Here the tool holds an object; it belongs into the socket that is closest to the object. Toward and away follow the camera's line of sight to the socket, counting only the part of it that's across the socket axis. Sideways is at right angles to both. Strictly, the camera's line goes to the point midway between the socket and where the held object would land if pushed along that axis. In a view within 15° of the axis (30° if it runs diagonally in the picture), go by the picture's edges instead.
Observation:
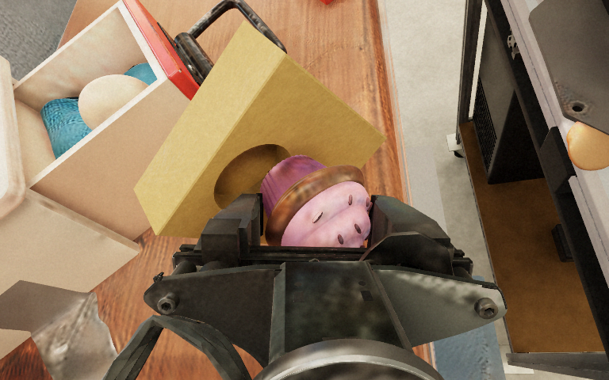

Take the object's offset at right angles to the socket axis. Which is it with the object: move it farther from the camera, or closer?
Move it closer to the camera, 13.1 mm.

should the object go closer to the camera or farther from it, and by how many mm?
closer to the camera, 13.1 mm

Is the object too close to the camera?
No.

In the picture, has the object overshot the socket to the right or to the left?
It has overshot to the right.

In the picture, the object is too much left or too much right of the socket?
Too much right

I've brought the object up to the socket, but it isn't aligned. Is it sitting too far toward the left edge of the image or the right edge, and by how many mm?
The right edge, 11.8 mm

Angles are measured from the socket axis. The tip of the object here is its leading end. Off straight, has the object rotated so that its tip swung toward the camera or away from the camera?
Toward the camera

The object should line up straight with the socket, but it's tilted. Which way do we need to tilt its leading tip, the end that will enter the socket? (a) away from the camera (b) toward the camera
a
